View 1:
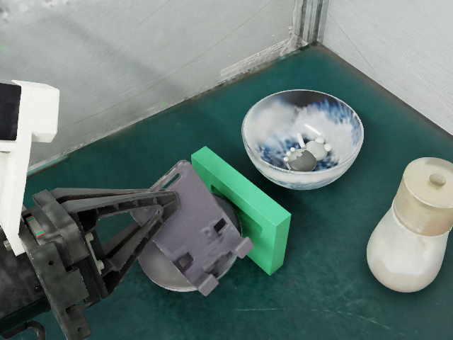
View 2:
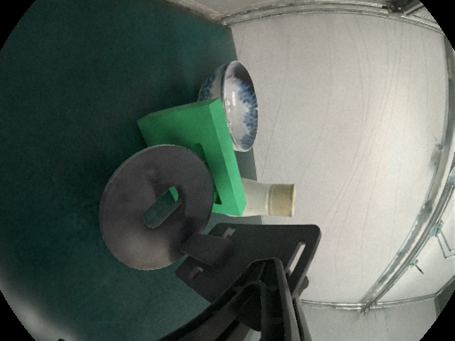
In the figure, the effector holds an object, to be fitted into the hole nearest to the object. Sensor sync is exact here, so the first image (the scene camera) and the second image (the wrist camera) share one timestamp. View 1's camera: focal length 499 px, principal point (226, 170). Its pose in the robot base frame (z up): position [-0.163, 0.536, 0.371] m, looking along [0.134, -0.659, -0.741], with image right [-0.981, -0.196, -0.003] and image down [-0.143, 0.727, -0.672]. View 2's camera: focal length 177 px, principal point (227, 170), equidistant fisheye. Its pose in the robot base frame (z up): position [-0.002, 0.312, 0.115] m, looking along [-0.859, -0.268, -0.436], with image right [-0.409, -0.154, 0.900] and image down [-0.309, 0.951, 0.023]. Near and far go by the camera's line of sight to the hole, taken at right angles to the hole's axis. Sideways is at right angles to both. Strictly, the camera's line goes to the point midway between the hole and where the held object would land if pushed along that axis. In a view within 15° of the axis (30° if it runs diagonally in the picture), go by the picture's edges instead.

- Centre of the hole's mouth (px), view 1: (235, 208)
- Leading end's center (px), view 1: (226, 201)
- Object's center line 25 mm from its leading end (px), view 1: (205, 222)
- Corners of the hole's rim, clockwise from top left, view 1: (210, 183), (262, 227), (261, 234), (211, 190)
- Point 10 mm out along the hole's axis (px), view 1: (226, 214)
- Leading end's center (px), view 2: (208, 172)
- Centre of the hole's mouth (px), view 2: (207, 177)
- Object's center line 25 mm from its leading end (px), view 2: (185, 194)
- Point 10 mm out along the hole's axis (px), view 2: (201, 185)
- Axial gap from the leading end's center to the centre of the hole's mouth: 3 mm
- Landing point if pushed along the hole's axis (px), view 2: (210, 170)
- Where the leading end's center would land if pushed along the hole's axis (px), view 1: (229, 199)

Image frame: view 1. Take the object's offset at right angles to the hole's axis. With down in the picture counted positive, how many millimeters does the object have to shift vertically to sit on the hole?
9 mm

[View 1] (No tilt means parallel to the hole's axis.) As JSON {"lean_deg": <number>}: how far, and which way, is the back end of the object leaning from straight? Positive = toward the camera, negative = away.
{"lean_deg": -12}

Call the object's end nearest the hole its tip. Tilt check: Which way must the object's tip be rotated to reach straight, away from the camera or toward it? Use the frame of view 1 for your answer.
The tip must be rotated 12° away from the camera.

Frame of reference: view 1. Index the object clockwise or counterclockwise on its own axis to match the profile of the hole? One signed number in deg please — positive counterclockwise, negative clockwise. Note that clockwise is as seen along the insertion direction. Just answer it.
+1

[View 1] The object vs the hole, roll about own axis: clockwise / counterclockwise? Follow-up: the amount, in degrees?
1° clockwise
